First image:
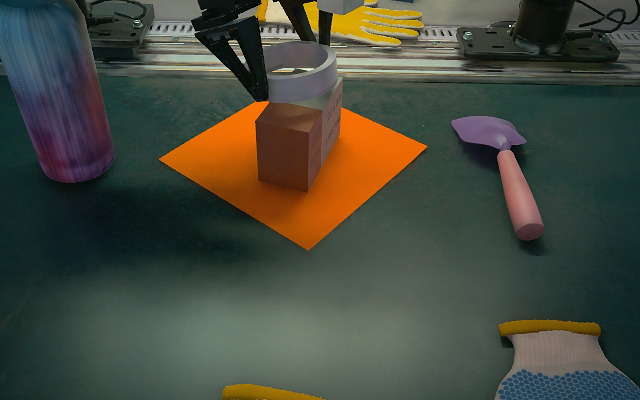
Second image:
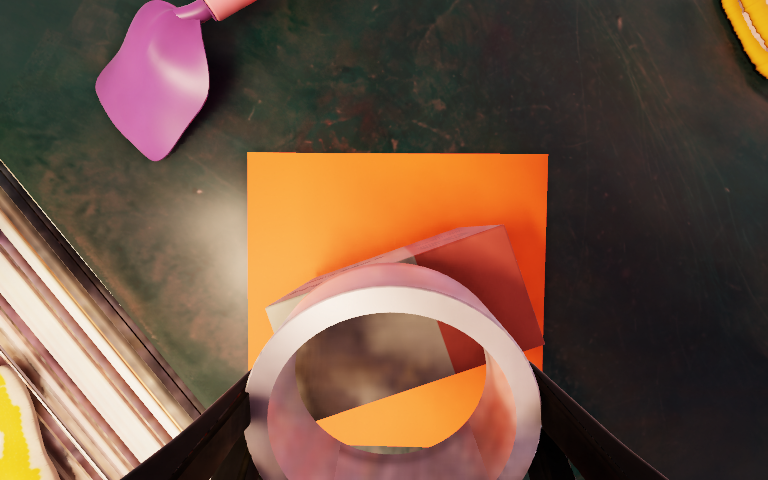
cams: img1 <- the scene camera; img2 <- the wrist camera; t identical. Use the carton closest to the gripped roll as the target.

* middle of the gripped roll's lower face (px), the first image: (293, 82)
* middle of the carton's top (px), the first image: (301, 97)
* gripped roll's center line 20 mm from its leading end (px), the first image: (290, 62)
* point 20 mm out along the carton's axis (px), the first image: (301, 79)
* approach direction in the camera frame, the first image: [-0.03, 0.75, 0.66]
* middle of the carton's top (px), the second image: (404, 326)
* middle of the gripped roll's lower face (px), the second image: (390, 373)
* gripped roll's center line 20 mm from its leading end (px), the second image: (391, 417)
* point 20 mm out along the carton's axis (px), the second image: (407, 347)
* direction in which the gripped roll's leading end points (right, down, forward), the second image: [0.01, -0.17, 0.98]
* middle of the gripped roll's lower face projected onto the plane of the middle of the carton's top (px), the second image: (390, 362)
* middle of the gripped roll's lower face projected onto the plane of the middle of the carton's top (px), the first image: (293, 90)

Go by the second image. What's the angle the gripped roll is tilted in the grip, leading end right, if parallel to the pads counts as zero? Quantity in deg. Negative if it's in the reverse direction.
0.0

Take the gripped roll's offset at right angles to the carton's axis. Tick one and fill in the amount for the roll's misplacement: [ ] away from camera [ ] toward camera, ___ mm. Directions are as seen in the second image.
Away from camera, 14.6 mm

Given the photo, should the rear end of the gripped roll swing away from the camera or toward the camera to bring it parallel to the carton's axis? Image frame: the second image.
toward

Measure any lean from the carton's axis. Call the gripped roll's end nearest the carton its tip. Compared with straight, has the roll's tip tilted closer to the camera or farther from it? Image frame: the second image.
Closer to the camera.

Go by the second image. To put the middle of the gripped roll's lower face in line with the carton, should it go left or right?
right

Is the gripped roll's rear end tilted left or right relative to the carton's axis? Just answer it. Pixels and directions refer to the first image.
left

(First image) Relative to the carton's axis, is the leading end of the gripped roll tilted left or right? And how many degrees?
right, 6.8 deg
